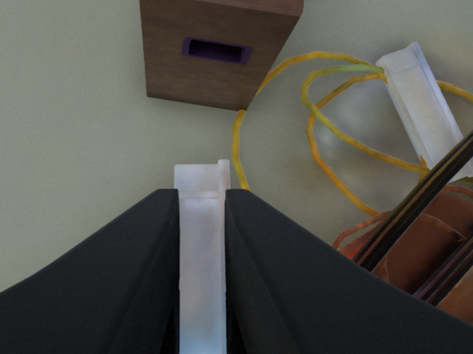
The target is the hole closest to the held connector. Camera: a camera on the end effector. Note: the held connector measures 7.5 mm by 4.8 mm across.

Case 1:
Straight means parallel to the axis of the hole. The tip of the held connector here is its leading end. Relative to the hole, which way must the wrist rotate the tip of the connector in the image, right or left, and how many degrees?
Right, 8.7 degrees

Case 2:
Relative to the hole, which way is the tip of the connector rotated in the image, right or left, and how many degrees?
Left, 8.7 degrees

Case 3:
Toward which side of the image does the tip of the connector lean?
Left

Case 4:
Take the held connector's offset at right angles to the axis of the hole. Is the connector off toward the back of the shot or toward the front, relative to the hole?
Toward the front
